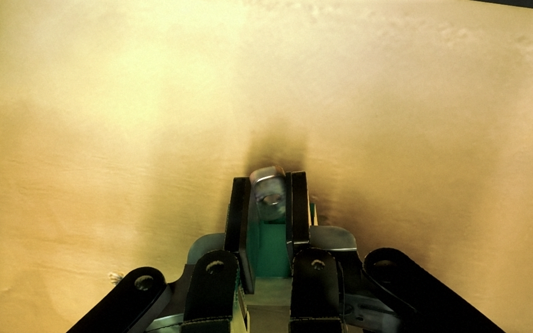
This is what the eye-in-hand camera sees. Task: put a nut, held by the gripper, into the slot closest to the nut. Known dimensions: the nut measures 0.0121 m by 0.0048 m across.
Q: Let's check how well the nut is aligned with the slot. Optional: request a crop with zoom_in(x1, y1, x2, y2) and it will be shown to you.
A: zoom_in(230, 150, 330, 250)
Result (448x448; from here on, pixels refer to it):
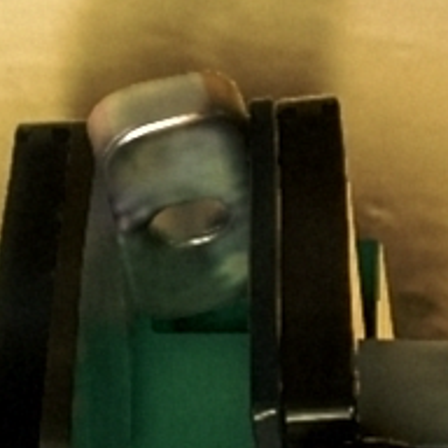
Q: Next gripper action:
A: Tilt the nut's tail end 2 degrees left and 4 degrees towards the camera, pivoting on its leading end. Roll it 18 degrees clockwise, as seen from its tail end. Shift the nut 2 mm right. Then slide it straight in.
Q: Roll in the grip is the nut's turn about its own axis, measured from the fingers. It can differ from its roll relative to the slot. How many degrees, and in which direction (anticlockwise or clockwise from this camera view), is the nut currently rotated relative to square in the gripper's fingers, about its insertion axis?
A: 12°, anticlockwise
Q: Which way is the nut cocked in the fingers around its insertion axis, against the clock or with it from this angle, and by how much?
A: Against the clock, 12°
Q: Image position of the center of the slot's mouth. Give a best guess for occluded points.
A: (230, 301)
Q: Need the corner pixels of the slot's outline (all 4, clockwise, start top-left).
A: (155, 270), (310, 269), (308, 334), (149, 334)
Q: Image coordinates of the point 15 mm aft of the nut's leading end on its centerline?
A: (179, 184)
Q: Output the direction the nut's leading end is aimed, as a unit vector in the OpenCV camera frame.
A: [0.12, 0.63, 0.77]
